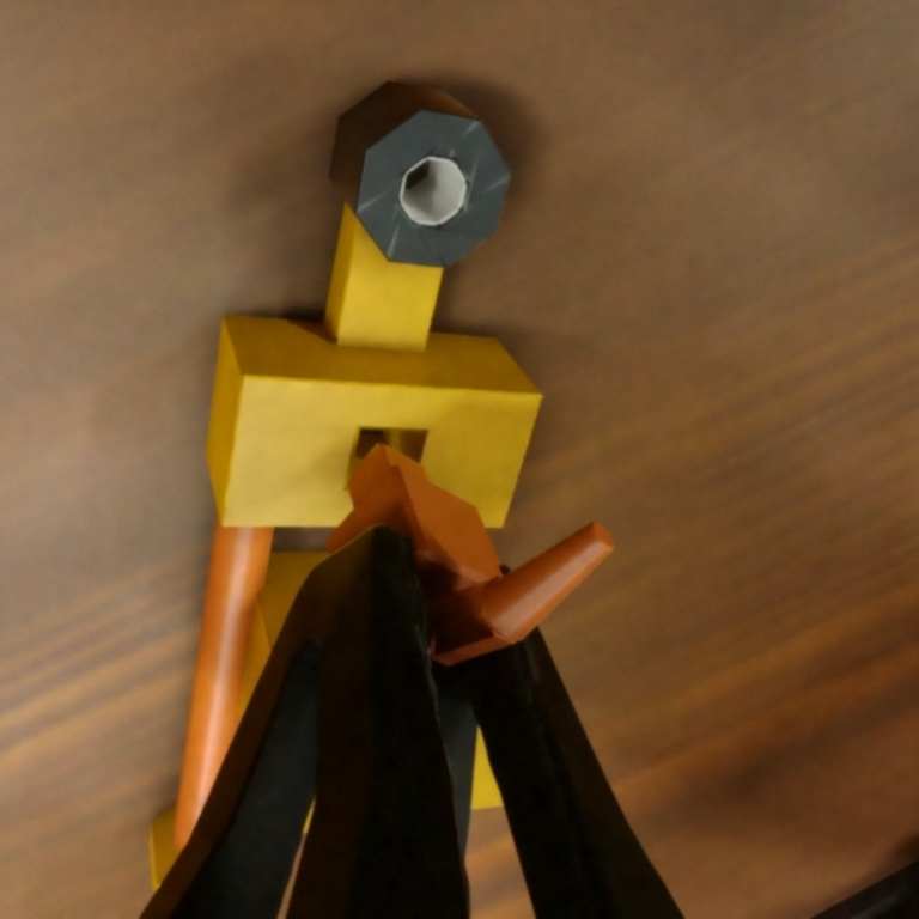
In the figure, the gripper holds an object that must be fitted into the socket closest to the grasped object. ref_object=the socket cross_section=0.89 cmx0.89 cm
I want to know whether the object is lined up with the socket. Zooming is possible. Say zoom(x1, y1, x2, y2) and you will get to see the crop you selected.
zoom(270, 350, 550, 630)
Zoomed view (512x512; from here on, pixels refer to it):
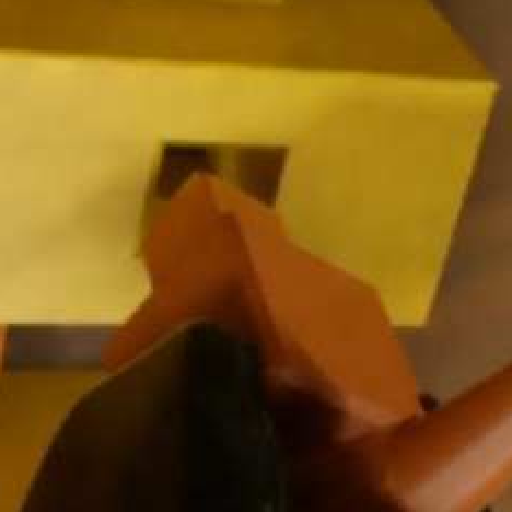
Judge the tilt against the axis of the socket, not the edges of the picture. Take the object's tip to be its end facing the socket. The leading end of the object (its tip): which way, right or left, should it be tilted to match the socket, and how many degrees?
Left, 4.6°
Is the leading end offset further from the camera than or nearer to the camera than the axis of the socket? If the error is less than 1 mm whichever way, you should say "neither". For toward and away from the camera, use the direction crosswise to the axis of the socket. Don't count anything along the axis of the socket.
Nearer
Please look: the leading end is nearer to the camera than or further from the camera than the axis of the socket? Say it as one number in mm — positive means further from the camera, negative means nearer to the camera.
-1.6
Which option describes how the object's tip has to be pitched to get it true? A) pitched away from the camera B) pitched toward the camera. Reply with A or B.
A
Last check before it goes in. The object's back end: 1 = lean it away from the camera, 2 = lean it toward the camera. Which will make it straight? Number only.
2
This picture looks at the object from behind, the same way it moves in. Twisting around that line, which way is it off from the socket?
Clockwise.
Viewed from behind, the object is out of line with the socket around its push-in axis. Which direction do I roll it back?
Counterclockwise
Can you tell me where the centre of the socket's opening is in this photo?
[210, 202]
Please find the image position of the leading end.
[202, 207]
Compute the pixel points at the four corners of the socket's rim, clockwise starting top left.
[162, 146], [280, 151], [255, 254], [140, 252]
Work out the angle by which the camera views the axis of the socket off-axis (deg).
35.6
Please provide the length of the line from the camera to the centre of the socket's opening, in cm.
14.2 cm
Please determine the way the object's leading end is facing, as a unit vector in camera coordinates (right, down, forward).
[-0.26, -0.60, 0.76]
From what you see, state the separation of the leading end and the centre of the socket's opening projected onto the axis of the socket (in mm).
2.4
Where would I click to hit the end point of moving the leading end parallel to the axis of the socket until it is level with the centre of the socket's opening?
[195, 191]
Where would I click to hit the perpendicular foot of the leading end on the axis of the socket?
[218, 218]
